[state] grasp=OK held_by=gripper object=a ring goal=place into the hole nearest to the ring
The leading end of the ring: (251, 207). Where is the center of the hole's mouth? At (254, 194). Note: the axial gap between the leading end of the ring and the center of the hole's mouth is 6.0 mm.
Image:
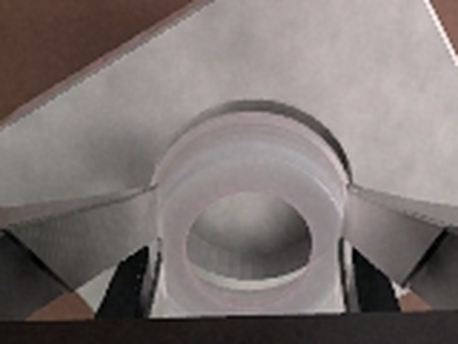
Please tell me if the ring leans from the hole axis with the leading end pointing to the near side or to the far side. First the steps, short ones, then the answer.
Leading end at (251, 207)
10 mm back along its center line: (250, 229)
If it were straight, that would be at (249, 232)
The difference has a component of 2.9 px to the near side
At about 4.34 px/mm, that's 2.9 / 4.34 = 0.7 mm
Its back end leans asin(0.7 / 10) = 4° that way, so its leading end points to the far side
Answer: far side
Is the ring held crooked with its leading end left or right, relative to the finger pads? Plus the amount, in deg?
0 deg
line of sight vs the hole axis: 28 deg
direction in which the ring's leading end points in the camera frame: [-0.10, -0.23, 0.97]
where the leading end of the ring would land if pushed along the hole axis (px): (252, 194)
